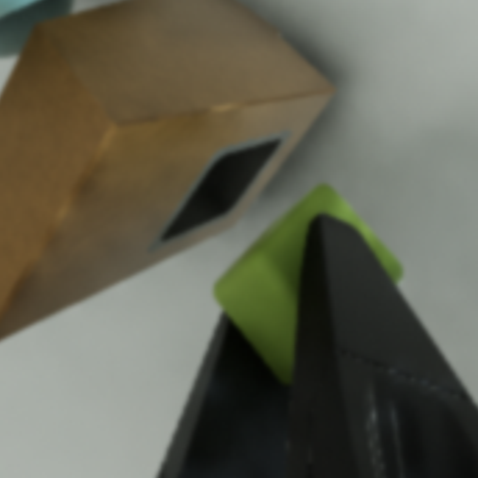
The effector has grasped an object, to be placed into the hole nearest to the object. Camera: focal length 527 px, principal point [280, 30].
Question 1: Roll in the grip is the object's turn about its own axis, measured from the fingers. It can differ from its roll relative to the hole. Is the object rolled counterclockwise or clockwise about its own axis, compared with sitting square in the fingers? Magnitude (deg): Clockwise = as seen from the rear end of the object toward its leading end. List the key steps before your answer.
Across its leading end, its midline runs from [226, 273] to [299, 198]
Square in the fingers, that would run from [234, 267] to [292, 204]
So it's rolled about 15° counterclockwise
So: 15 degrees counterclockwise
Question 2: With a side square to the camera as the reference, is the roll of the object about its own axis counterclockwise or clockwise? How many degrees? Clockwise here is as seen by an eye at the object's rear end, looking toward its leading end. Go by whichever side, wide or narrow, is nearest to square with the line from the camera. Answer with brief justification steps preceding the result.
Across its leading end, its midline runs from [226, 273] to [299, 198]
Square to the camera, that would run from [221, 276] to [308, 192]
So it's rolled about 31° clockwise
So: 31 degrees clockwise
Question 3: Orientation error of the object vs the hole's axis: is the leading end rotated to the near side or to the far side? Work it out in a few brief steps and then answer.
If it were straight, the object would be seen about 79° from end-on
It's seen about 93° from end-on
Its rear end leans 93 - 79 = 14° to the far side, so its leading end points to the near side
So: Near side
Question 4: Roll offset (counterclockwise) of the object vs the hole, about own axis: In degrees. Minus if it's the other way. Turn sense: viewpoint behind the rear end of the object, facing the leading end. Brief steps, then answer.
Across its leading end, its midline runs from [226, 273] to [299, 198]
Matched to the hole, that would run from [239, 262] to [287, 209]
So it's rolled about 23° counterclockwise
So: 23
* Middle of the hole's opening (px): [224, 187]
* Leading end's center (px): [266, 233]
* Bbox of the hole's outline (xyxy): [156, 137, 285, 244]
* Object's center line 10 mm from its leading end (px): [296, 269]
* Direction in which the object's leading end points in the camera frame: [-0.67, -0.71, 0.20]
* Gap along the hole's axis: 15.5 mm
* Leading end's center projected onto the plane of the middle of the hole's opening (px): [222, 181]
